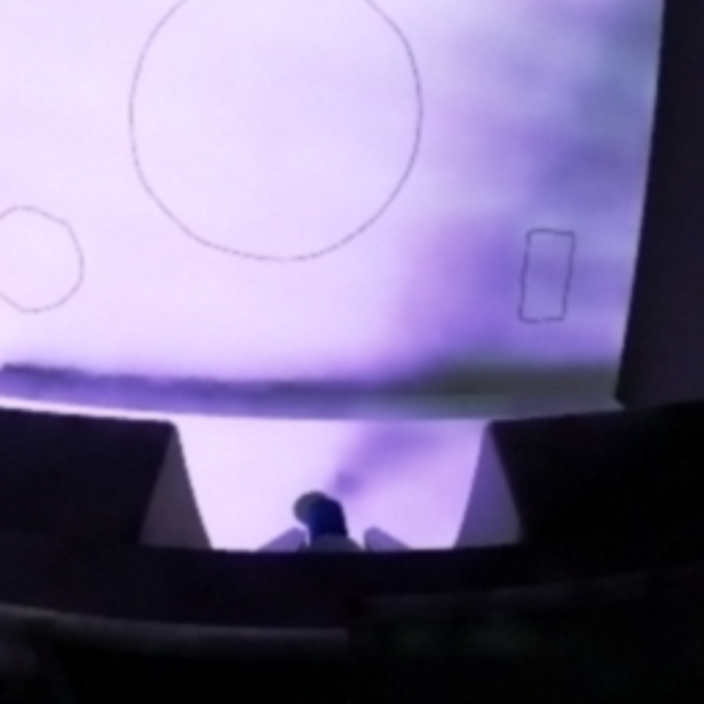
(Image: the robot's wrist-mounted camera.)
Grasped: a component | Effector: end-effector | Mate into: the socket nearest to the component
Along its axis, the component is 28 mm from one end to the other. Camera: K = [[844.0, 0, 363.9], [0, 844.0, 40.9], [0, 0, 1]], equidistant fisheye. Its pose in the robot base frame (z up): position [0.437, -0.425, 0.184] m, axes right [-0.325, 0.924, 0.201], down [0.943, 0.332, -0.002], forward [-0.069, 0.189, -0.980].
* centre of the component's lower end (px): [324, 512]
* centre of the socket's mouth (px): [314, 509]
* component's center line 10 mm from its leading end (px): [328, 535]
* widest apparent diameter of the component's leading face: 38 px
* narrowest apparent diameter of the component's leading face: 31 px
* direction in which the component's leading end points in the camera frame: [-0.12, 0.05, 0.99]
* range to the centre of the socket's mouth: 19.5 cm
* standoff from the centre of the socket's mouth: 7.0 mm
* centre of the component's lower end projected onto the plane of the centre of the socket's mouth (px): [319, 496]
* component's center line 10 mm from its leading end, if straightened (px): [332, 536]

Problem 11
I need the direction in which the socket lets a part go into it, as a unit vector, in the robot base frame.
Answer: [0.00, 0.00, -1.00]

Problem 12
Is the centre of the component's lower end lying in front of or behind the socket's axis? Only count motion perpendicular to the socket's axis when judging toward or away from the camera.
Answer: in front

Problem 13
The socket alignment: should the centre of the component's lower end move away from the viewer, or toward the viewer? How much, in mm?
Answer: 2.9 mm away

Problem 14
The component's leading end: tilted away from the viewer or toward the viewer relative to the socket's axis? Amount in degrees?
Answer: 4 degrees away

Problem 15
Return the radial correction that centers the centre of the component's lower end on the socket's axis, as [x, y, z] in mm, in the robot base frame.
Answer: [3.5, -0.1, 0.0]

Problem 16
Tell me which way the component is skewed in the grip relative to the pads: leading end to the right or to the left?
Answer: left

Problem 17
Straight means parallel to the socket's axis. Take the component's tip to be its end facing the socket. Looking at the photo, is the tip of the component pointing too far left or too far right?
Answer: It's pointing too far right.

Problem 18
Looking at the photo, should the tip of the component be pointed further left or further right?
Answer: It should be pointed further left.

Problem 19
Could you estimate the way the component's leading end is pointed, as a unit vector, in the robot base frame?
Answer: [0.02, 0.09, -1.00]
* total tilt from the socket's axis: 5 degrees
